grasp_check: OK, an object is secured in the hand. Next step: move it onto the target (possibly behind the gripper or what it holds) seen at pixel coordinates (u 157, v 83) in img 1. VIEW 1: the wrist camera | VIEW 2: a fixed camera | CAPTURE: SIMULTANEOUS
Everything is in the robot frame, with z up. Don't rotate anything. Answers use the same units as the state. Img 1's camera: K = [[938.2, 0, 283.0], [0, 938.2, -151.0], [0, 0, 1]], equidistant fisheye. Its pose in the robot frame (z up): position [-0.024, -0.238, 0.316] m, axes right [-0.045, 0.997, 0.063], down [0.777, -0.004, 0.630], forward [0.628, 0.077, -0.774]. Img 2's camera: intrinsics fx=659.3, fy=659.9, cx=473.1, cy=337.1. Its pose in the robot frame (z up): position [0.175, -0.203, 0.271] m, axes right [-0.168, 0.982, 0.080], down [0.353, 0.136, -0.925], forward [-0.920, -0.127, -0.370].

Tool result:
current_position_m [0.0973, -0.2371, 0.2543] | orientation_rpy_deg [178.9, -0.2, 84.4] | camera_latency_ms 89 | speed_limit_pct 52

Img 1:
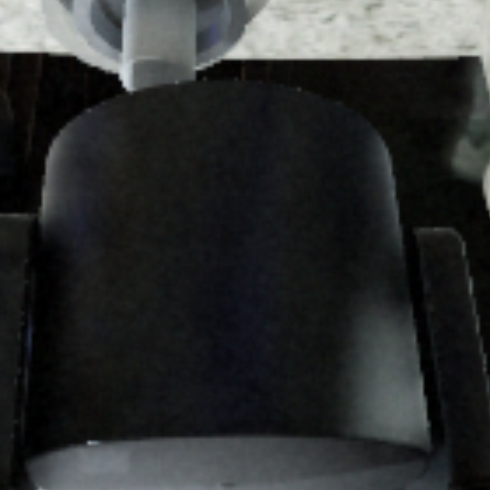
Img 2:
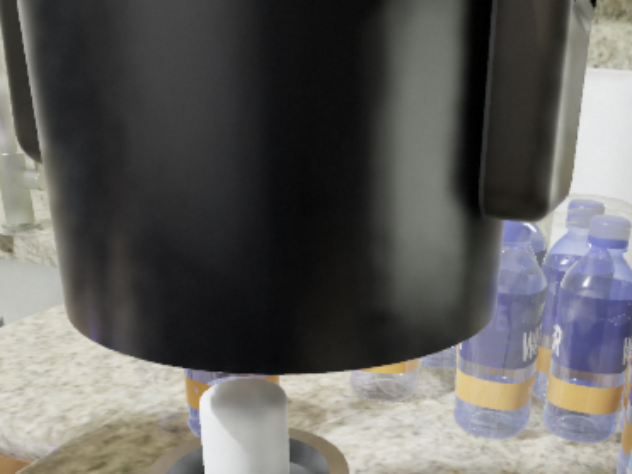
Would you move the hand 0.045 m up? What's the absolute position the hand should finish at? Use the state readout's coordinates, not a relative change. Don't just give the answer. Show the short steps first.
Now at [0.0973, -0.2371, 0.2543]
Move by [0.0000, 0.0000, 0.0450]
x: 0.0973 + 0.0000 = 0.0973
y: -0.2371 + 0.0000 = -0.2371
z: 0.2543 + 0.0450 = 0.2993
=> [0.0973, -0.2371, 0.2993]

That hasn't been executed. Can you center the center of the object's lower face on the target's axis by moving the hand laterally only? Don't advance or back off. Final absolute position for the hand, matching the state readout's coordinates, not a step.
[0.0953, -0.2465, 0.2543]
